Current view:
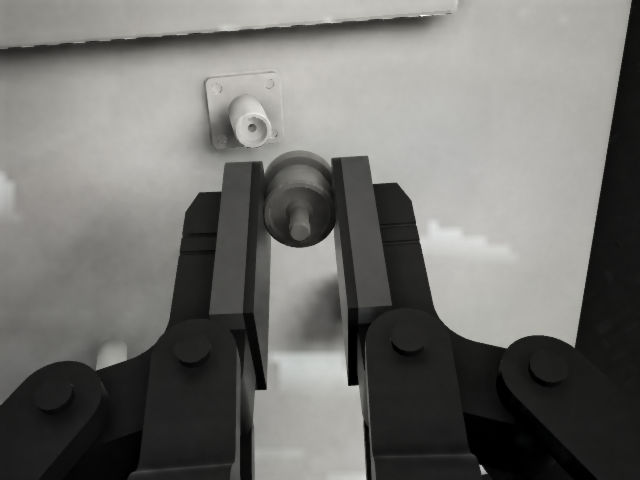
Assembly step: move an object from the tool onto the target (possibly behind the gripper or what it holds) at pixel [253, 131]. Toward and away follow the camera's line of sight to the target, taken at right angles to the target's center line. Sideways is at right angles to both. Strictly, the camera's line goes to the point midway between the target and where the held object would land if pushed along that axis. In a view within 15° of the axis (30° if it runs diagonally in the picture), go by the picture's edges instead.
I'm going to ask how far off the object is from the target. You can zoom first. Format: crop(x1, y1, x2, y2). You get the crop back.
crop(210, 90, 380, 260)
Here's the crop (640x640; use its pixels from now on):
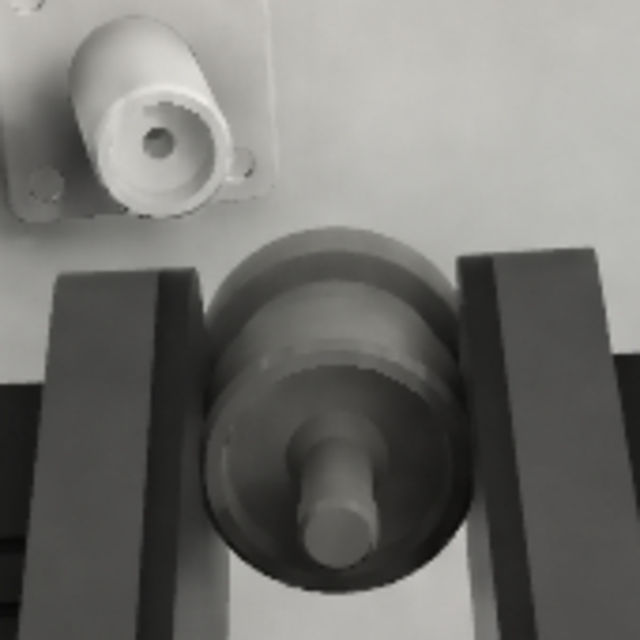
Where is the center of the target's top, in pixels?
(163, 154)
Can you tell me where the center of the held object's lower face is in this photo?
(336, 355)
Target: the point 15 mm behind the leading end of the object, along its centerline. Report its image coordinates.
(337, 472)
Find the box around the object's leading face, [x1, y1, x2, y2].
[197, 224, 474, 480]
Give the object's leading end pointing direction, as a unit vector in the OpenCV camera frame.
[-0.03, -0.45, 0.89]
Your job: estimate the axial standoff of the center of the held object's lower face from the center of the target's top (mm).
20.1
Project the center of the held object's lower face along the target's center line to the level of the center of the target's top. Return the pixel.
(275, 229)
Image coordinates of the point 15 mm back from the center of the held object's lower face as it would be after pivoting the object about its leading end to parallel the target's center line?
(393, 471)
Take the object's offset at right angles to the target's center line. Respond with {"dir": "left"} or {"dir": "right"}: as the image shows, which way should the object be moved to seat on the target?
{"dir": "left"}
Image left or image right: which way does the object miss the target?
Image right
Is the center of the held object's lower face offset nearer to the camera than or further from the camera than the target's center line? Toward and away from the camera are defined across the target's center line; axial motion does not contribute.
Further
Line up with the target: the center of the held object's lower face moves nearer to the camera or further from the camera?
Nearer
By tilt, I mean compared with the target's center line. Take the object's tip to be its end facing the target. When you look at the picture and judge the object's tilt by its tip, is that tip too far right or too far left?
The tip is too far right.
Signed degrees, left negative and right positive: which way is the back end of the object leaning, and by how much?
-10°
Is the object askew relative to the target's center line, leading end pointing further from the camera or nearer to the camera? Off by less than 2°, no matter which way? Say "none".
Further
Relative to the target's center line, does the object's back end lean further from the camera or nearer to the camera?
Nearer
